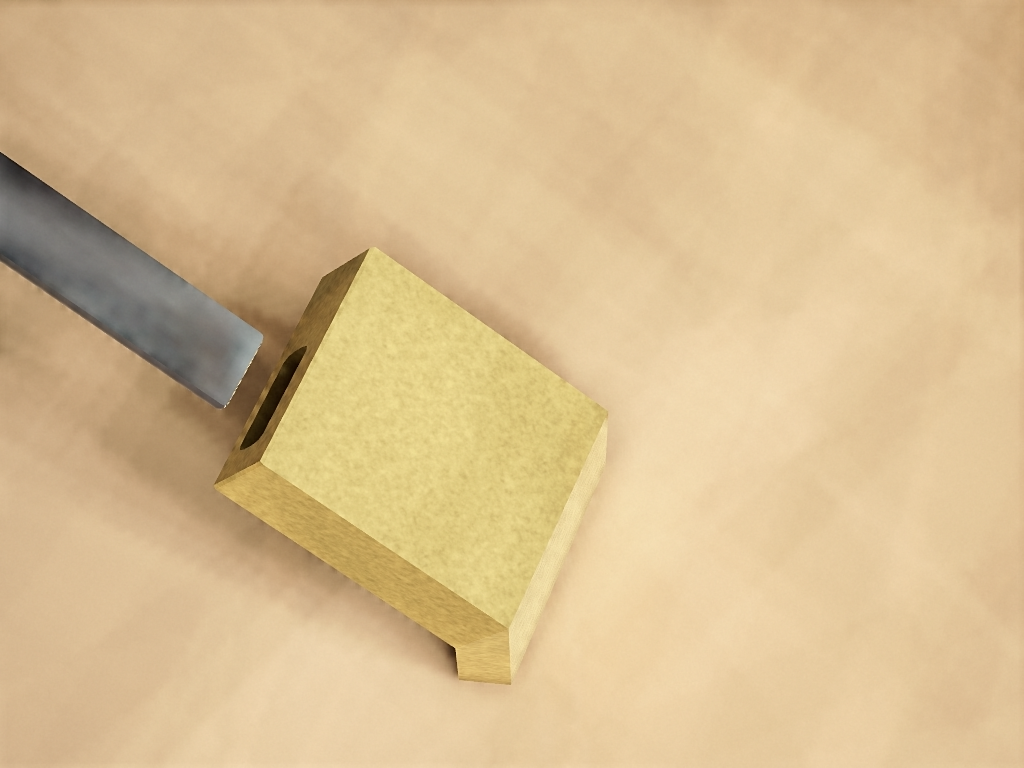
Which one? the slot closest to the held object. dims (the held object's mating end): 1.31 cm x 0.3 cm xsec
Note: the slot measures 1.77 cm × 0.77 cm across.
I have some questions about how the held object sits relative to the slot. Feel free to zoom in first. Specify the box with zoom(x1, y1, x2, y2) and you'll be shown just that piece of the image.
zoom(0, 30, 500, 530)
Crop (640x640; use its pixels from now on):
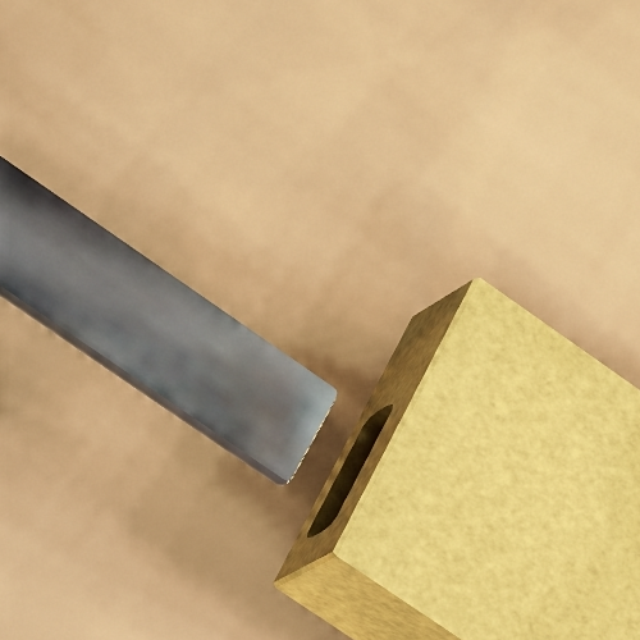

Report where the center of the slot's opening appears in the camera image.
[350, 470]

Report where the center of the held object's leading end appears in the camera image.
[311, 440]

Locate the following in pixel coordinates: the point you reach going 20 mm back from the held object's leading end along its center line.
[163, 338]

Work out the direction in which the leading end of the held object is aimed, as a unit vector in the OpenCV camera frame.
[0.78, 0.55, 0.31]

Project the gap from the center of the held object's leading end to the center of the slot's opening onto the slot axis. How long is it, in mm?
8 mm

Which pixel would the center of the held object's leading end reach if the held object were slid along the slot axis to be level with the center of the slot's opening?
[370, 480]

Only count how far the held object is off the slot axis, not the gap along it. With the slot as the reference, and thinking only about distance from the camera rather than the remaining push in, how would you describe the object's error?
Closer to the camera than the target

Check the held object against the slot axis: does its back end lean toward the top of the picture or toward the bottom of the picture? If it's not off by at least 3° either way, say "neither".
neither

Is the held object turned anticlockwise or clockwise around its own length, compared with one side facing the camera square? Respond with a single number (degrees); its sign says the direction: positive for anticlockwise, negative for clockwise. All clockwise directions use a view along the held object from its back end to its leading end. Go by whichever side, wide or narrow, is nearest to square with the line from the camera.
24

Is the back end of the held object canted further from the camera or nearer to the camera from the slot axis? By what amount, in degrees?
0°
